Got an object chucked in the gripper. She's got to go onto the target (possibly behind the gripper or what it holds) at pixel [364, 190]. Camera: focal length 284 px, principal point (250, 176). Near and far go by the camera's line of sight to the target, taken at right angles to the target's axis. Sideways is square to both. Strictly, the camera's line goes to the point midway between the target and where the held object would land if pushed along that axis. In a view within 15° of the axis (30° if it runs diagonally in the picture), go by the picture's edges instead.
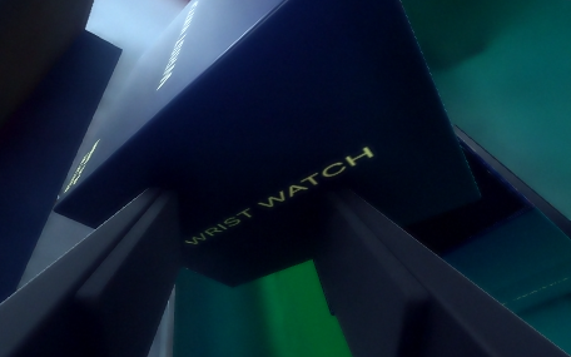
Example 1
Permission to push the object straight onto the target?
Not yet. Swing the object's back end 13° toward the bottom of the picture and 3° away from the viewer, pivoting on its leading end. Twist it 7° anticlockwise, as seen from its back end. Shift the object 5.7 mm toward the viewer. Then push it straight on.
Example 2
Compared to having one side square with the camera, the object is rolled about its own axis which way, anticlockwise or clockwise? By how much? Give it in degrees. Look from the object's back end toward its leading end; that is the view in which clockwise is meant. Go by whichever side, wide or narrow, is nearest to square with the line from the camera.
Clockwise, 22°
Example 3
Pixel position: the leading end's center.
(309, 160)
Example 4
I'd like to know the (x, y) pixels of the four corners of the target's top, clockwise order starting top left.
(285, 182), (394, 77), (539, 207), (330, 317)
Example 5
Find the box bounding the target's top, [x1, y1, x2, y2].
[285, 77, 539, 317]
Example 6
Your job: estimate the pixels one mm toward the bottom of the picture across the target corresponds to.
2.0
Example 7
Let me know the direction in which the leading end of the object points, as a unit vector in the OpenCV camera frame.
[0.65, 0.51, 0.56]
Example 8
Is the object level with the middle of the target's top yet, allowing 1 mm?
No
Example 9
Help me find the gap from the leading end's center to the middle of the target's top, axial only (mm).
34.5 mm
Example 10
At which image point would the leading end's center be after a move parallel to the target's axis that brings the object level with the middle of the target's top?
(356, 185)
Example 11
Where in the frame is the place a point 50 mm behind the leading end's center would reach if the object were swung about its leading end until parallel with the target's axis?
(214, 110)
